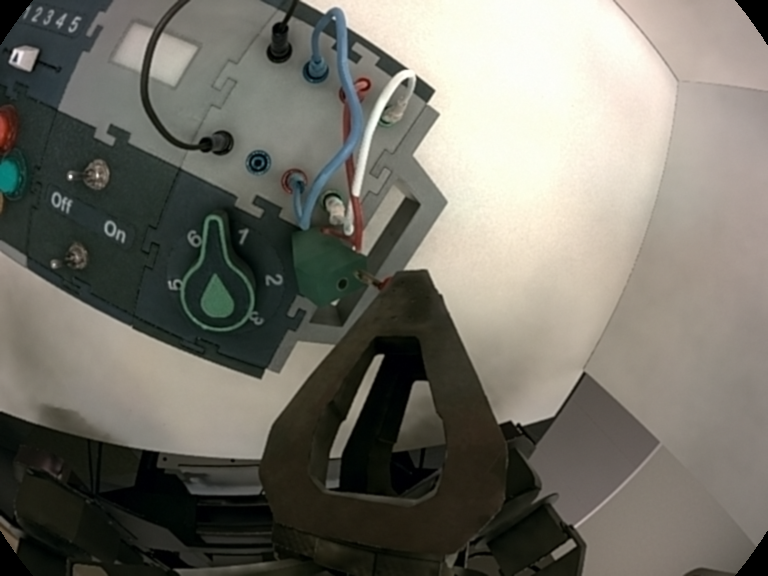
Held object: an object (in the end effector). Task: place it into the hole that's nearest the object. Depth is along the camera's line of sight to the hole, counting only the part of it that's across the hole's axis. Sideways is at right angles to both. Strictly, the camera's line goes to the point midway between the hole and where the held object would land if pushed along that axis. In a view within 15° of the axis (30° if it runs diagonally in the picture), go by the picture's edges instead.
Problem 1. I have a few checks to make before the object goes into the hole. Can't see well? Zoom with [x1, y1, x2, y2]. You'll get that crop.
[290, 220, 390, 320]
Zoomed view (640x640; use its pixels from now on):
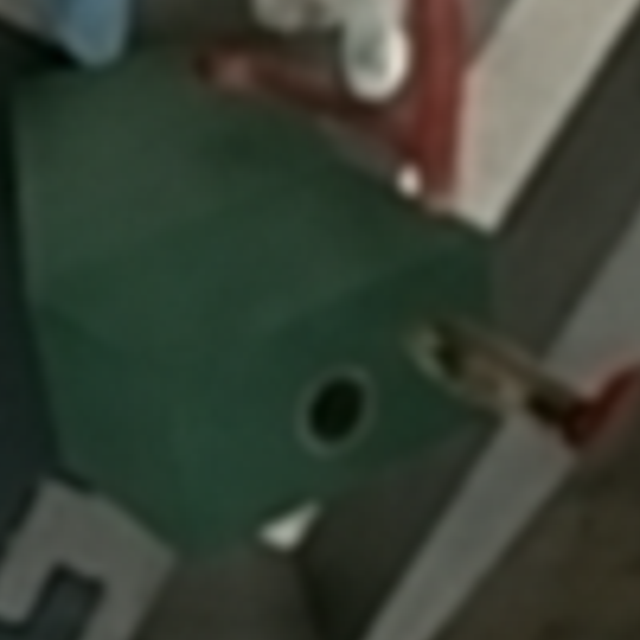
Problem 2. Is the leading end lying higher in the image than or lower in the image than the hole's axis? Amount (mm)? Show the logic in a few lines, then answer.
Leading end at (415, 330), hole at (337, 410)
Gap along the axis ≈ 2.2 mm
Pushed straight in, it lands at (394, 318)
Its miss has a component of 108.2 px up in the image
Scale that way ≈ 15.7 px/mm
Offset = 108.2 / 15.7 = 6.9 mm
Answer: Higher, 6.9 mm
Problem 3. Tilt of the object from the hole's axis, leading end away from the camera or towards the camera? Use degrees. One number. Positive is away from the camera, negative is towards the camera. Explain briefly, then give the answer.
If it were straight, the object would be seen about 45° from end-on
It's seen about 48° from end-on
Its tail end leans 48 - 45 = 3° away from the camera, so its leading end points towards the camera
Answer: -3
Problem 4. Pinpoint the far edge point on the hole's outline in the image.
(362, 424)
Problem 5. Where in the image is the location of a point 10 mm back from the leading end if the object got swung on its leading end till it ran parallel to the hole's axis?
(519, 387)
